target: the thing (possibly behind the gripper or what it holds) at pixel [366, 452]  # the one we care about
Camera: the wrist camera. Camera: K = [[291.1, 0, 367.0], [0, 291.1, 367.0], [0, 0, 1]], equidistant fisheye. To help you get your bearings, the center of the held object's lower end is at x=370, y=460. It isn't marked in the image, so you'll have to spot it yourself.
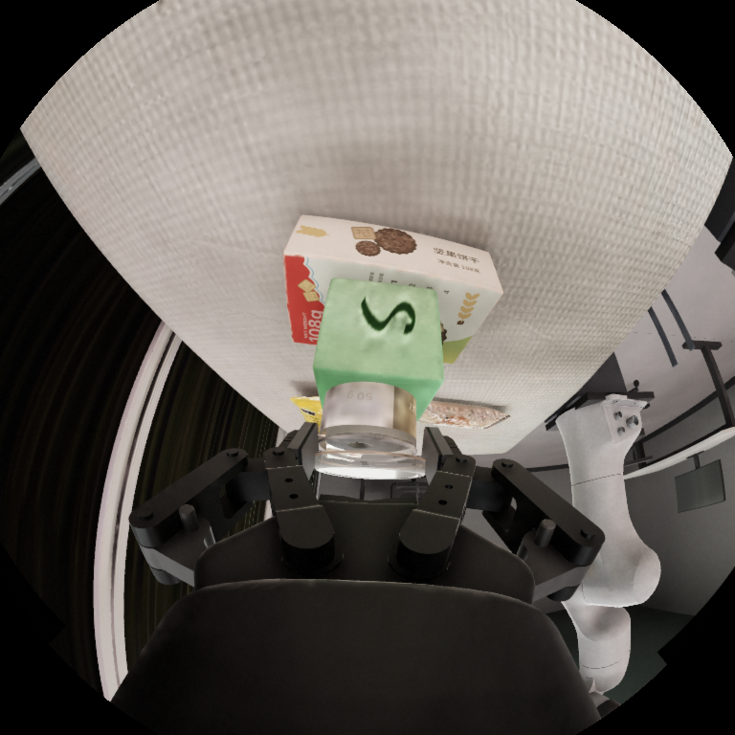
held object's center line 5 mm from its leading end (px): x=370, y=469
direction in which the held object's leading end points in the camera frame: [0.06, -0.89, 0.45]
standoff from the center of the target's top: 6.0 mm
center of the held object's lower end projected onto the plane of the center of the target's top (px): x=371, y=450

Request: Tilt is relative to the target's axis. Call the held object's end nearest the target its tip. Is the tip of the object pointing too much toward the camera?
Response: Yes

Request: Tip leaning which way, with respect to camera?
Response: Toward the camera.

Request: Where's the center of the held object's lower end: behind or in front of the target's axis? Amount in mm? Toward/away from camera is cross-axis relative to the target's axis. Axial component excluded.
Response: Hard to tell from this view: somewhere between 15.0 mm in front and 3.0 mm in front. A closer look or another angle would help.
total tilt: 3.0°
